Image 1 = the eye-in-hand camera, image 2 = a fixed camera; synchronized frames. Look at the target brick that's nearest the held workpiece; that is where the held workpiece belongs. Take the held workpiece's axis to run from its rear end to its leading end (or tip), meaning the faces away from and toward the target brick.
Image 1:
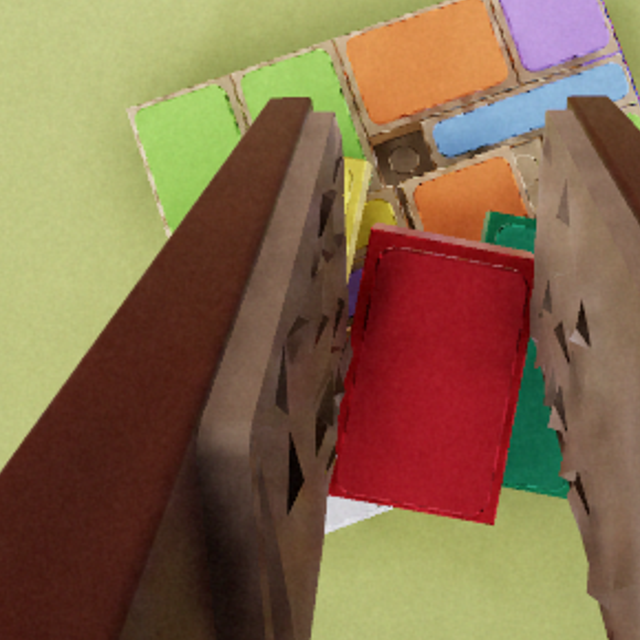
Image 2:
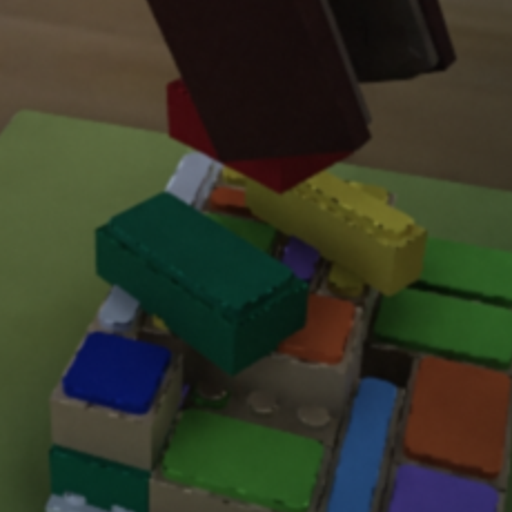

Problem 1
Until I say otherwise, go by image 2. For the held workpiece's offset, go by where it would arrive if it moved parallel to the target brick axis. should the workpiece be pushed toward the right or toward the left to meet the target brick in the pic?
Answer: toward the left
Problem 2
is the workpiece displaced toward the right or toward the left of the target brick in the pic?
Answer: toward the right
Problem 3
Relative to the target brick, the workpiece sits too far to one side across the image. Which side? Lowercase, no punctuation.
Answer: right
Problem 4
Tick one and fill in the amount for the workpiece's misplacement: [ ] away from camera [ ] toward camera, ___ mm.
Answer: Away from camera, 8.7 mm
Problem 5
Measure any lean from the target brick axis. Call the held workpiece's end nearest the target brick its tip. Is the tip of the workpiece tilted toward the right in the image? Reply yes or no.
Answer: yes
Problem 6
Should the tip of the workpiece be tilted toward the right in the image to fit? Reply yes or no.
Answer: no
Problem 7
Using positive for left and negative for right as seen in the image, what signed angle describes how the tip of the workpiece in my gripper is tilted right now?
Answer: -3°
